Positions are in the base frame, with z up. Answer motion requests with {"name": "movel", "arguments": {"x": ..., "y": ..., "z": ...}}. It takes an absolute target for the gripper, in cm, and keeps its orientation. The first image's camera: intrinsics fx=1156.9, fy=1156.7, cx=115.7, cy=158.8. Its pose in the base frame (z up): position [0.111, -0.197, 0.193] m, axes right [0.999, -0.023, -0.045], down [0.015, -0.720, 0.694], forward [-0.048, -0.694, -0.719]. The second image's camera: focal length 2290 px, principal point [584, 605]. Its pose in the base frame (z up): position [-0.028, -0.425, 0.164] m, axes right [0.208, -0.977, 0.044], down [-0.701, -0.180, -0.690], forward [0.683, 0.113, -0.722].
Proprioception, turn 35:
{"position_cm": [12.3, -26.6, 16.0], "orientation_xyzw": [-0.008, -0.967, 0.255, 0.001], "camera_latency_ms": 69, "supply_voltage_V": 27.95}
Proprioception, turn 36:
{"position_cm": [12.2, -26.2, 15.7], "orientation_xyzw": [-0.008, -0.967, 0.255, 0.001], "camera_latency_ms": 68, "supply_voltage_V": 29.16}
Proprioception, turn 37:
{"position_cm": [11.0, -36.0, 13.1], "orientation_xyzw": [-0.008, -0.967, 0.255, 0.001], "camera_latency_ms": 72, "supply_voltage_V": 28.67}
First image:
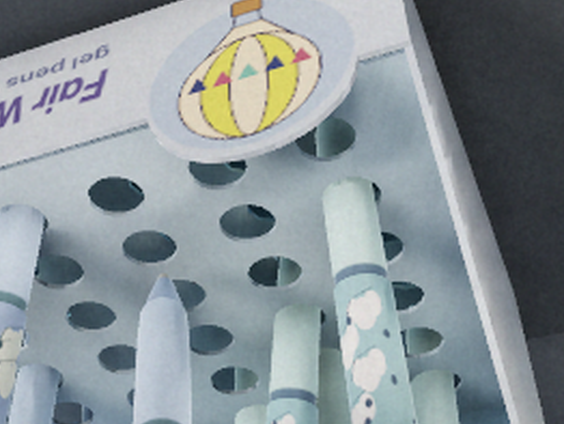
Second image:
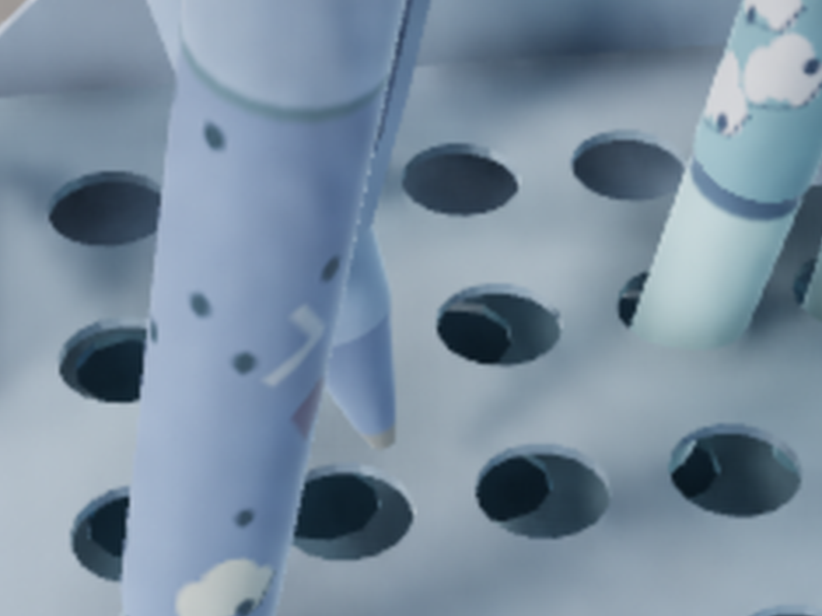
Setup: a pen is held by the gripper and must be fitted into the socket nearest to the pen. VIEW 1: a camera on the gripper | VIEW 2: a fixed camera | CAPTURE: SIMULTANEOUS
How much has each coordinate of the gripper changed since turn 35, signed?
[-1.3, -9.4, -2.9]
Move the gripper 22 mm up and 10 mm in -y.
{"name": "movel", "arguments": {"x": 11.0, "y": -37.0, "z": 15.3}}
